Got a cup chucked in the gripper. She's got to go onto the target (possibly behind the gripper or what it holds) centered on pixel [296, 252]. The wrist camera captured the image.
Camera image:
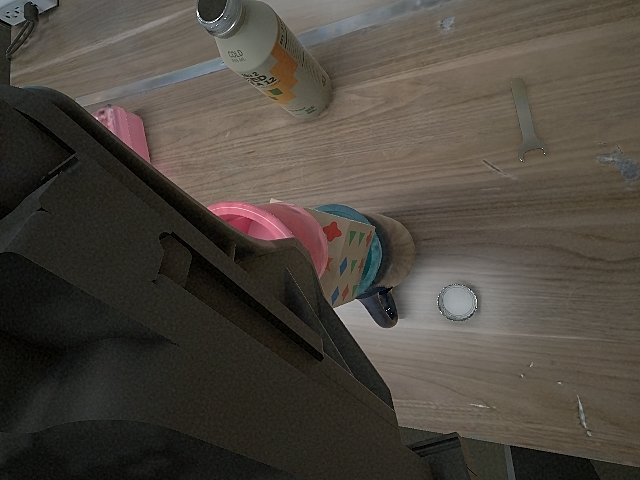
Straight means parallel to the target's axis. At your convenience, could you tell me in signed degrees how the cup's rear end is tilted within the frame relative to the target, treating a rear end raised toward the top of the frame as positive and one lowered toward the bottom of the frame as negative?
-19°
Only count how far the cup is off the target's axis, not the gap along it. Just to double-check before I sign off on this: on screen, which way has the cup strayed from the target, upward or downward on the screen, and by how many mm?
Upward, 3.5 mm
